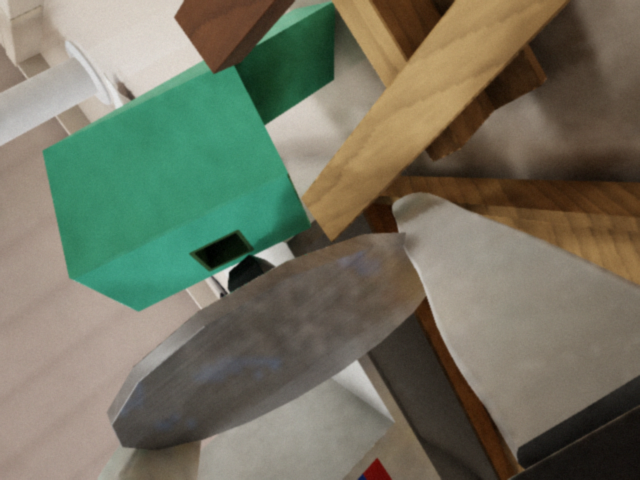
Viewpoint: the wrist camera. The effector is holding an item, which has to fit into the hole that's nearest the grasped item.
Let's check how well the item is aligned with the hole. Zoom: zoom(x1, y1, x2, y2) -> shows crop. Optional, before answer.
zoom(130, 140, 380, 390)
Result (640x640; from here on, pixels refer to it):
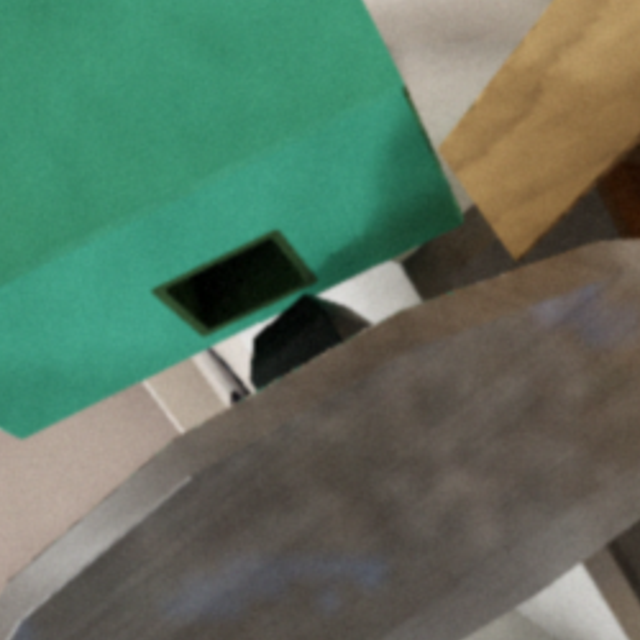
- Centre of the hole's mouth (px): (238, 285)
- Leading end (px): (299, 320)
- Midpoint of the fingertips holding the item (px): (419, 447)
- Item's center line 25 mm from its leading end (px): (419, 544)
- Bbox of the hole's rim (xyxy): [163, 237, 307, 330]
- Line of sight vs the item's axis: 61.8°
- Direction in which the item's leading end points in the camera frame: [-0.49, -0.75, 0.44]
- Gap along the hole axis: 3.2 mm
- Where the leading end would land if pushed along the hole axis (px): (288, 293)
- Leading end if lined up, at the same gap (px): (249, 314)
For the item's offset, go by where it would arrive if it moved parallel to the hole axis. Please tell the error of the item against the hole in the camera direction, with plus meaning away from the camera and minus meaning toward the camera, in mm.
+5.0 mm
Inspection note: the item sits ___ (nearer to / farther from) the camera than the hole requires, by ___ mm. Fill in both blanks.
Farther from, 5.0 mm
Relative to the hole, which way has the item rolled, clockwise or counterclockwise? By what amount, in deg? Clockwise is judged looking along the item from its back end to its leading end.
Counterclockwise, 19.4°
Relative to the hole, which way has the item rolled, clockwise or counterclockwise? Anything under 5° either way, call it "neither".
Counterclockwise
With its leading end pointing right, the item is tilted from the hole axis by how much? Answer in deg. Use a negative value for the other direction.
-5.1
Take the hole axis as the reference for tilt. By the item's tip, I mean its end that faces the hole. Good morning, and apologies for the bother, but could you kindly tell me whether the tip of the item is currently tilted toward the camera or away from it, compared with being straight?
Away
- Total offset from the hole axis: 6.5 mm
